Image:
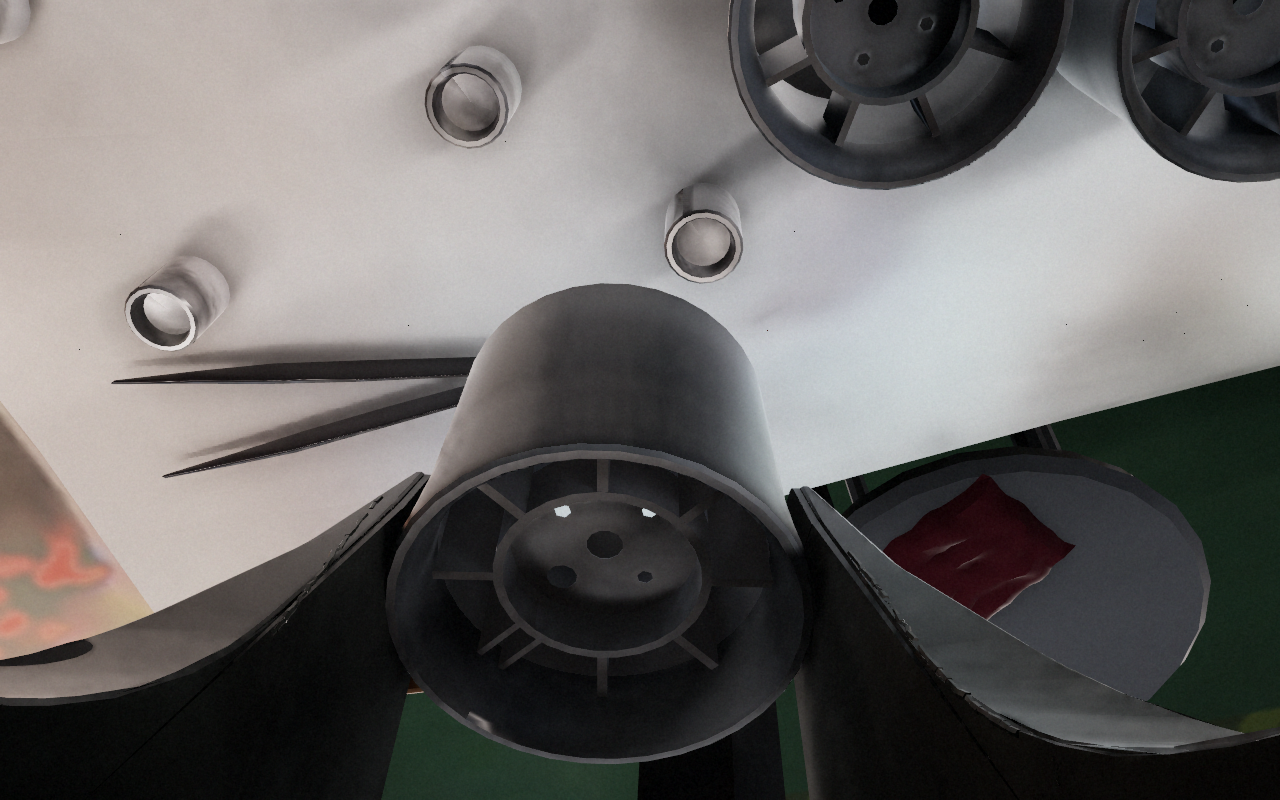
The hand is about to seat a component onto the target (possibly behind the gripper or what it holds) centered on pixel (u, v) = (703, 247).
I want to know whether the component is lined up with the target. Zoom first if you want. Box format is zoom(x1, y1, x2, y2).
zoom(230, 30, 960, 760)
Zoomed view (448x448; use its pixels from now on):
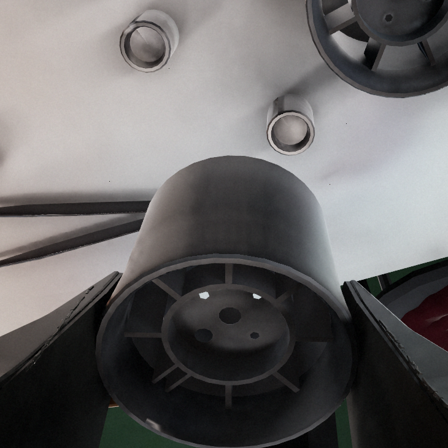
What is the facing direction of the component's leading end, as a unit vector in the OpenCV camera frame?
[0.01, -0.52, 0.85]
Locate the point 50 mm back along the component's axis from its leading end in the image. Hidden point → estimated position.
[226, 364]
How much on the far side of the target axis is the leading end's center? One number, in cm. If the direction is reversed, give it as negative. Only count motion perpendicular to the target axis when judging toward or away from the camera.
0.85
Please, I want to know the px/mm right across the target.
2.7
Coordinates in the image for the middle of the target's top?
[290, 133]
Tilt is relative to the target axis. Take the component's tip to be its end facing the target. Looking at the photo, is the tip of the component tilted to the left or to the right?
To the left.
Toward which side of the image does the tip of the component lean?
Left
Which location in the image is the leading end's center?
[235, 238]
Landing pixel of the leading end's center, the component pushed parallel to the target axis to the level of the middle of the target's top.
[246, 152]
